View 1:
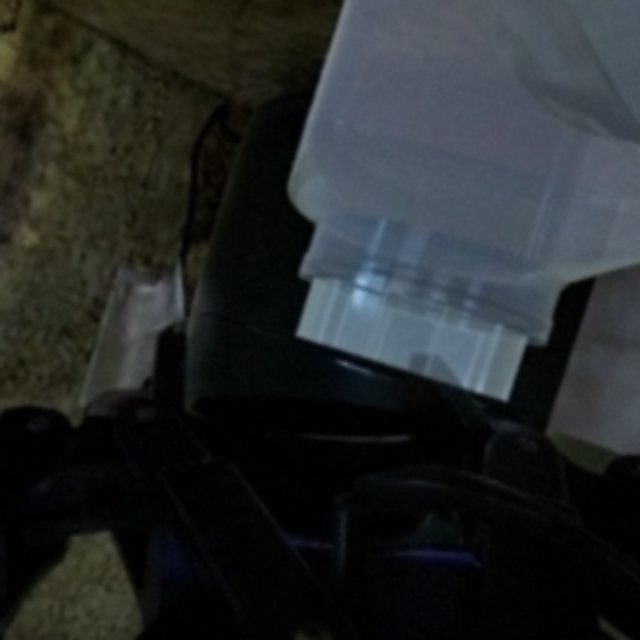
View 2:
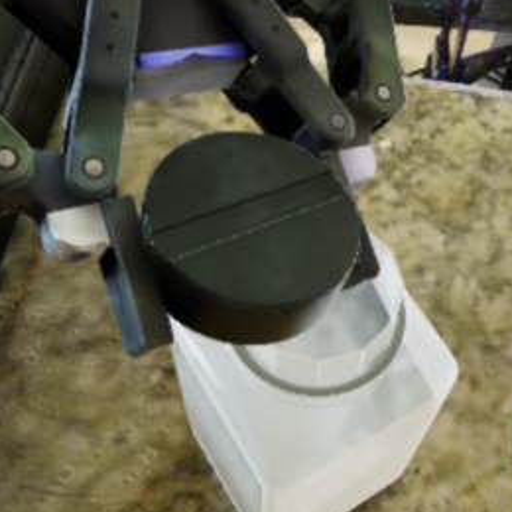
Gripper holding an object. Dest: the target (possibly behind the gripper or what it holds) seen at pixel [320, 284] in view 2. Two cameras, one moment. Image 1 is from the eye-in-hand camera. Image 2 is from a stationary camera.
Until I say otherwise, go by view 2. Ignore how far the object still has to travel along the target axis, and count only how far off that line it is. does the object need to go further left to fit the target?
no
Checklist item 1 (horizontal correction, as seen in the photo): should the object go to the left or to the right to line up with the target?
Right
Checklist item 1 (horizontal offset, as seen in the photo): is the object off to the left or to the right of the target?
Left
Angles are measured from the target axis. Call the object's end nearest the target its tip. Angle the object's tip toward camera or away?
away
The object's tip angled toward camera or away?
toward
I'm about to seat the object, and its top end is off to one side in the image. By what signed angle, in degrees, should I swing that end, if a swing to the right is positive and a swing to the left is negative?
-12°
